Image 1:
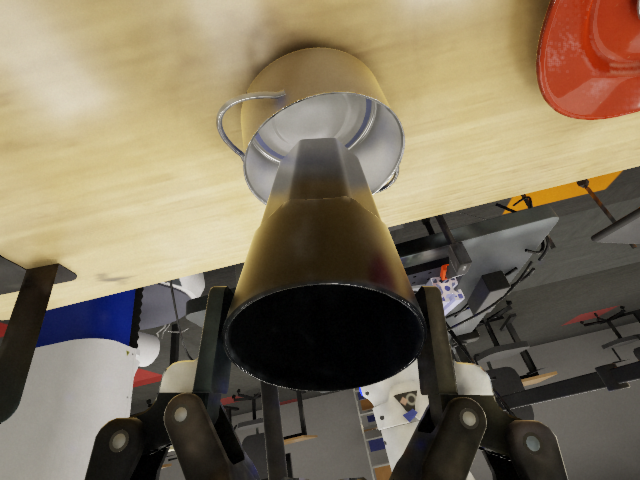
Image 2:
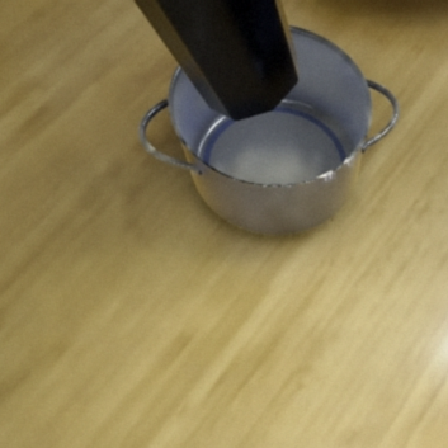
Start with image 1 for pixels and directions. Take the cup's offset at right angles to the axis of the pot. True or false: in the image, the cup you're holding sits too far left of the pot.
True
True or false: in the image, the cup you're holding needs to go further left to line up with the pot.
False
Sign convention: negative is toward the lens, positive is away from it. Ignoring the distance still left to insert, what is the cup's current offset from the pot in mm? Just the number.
-8
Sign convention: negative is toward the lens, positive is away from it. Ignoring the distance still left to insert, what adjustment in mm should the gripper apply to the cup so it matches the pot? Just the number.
8
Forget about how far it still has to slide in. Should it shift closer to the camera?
No
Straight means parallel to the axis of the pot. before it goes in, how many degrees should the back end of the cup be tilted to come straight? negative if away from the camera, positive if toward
-18°
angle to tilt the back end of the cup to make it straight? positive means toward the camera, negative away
-18°
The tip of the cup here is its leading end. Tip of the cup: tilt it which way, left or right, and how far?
6° to the left
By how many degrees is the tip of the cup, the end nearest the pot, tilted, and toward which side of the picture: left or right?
6° to the right
